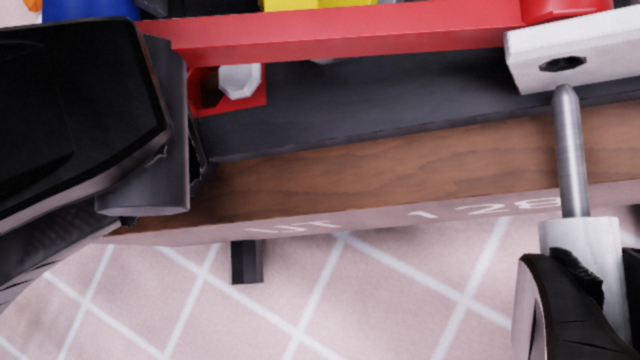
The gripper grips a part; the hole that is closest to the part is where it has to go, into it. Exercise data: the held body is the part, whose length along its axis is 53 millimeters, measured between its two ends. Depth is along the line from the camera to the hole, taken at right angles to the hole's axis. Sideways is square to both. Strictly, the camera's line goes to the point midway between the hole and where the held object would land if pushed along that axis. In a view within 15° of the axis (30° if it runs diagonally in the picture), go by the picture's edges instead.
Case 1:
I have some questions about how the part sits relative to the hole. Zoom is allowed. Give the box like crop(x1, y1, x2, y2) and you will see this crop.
crop(380, 0, 640, 260)
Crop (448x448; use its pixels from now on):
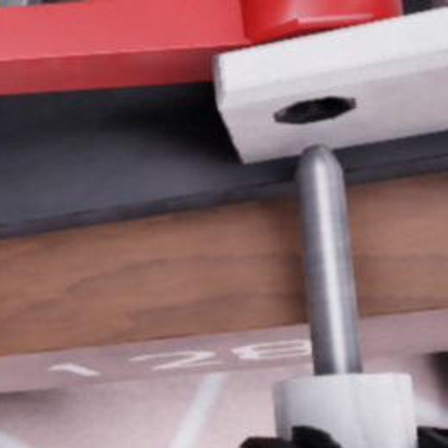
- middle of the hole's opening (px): x=314, y=110
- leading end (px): x=315, y=147
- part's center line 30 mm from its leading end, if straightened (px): x=349, y=413

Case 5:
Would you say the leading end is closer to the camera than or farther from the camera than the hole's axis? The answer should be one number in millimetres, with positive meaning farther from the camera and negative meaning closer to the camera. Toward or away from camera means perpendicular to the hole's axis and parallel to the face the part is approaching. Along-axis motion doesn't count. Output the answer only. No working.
9.9

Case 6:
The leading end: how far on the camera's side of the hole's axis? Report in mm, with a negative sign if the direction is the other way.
-9.9
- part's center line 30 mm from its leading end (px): x=342, y=413
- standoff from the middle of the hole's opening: 1.2 mm
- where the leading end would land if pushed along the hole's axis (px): x=314, y=137
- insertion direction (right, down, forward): [-0.06, -0.99, 0.16]
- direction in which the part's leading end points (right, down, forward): [-0.04, -0.99, 0.15]

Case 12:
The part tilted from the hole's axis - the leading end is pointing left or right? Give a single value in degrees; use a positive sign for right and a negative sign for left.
1
